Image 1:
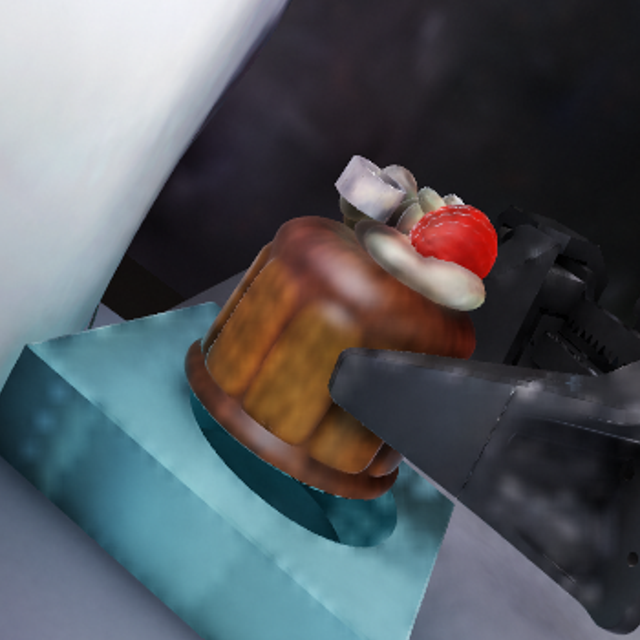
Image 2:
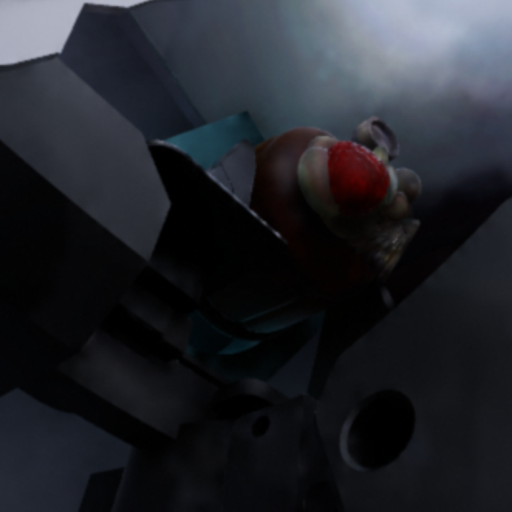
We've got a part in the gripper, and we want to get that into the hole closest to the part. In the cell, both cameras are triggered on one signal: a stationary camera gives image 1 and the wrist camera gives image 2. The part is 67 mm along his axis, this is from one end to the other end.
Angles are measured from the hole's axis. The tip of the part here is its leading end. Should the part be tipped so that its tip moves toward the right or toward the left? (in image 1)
Its tip should move toward the left.
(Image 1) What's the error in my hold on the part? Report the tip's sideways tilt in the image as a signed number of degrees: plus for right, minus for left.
4°
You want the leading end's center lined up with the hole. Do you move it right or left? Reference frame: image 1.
Right
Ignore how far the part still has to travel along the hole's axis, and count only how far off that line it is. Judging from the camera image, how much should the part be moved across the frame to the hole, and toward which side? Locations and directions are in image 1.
6.7 mm toward the right
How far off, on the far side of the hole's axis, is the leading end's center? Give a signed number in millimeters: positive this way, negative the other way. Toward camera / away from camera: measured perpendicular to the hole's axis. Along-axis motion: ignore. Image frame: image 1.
2.1
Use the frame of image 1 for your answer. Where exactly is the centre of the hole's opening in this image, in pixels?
(297, 449)
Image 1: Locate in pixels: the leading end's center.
(289, 418)
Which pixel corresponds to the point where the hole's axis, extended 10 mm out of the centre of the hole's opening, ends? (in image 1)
(319, 421)
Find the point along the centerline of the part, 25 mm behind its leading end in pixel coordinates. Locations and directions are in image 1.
(340, 340)
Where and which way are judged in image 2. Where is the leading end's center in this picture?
(240, 252)
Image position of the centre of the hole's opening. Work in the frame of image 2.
(218, 260)
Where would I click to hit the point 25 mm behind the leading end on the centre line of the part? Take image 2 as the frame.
(292, 228)
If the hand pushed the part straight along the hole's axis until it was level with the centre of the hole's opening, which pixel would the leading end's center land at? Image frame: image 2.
(233, 256)
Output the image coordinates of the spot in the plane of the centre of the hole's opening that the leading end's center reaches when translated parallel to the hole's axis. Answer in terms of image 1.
(279, 430)
